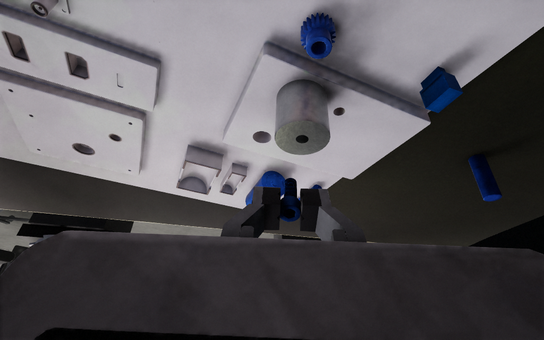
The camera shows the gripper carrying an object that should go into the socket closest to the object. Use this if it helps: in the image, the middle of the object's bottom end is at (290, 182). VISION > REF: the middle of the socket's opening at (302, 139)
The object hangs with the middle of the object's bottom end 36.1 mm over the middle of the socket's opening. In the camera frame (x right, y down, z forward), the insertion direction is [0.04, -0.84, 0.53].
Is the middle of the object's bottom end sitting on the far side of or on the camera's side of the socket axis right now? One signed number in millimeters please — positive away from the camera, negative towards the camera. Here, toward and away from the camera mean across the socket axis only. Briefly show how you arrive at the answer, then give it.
Leading end at (290, 182), socket at (302, 139)
Gap along the axis ≈ 36.1 mm
Pushed straight in, it lands at (290, 137)
Its miss has a component of 2.3 px towards the camera
Scale that way ≈ 0.91 px/mm
Offset = 2.3 / 0.91 = 2.5 mm
Answer: -2.5

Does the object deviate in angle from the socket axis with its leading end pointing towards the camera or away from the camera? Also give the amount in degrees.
away, 23 deg
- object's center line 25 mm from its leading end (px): (289, 209)
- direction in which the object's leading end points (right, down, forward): [0.07, -0.57, 0.82]
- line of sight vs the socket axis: 51 deg
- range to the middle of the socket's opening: 19.7 cm
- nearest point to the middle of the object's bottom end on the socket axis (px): (303, 184)
